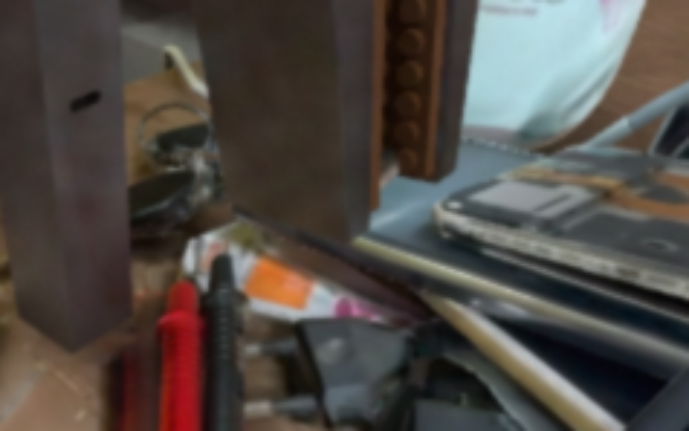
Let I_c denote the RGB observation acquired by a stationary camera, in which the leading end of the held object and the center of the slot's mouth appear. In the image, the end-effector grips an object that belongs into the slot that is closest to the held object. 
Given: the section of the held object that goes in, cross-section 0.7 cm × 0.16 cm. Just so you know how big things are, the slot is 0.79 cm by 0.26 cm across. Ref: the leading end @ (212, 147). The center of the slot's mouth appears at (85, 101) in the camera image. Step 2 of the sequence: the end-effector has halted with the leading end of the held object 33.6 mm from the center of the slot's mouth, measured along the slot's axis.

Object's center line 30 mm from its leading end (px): (376, 167)
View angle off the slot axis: 45°
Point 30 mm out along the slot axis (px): (202, 148)
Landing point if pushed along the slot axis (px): (77, 93)
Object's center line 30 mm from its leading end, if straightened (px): (374, 212)

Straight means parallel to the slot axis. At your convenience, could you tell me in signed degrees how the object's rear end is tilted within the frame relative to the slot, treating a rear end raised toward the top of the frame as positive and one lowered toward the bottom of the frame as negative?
+11°

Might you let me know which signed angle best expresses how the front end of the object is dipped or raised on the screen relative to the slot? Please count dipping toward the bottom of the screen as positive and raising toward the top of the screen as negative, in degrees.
+11°

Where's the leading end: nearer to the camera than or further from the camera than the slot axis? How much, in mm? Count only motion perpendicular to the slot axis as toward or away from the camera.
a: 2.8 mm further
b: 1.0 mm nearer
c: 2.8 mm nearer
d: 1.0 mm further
c

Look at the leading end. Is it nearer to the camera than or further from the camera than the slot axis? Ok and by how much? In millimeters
Nearer, 2.8 mm

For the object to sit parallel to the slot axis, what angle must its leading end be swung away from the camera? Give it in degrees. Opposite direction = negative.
-8

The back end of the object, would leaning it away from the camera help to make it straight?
Yes
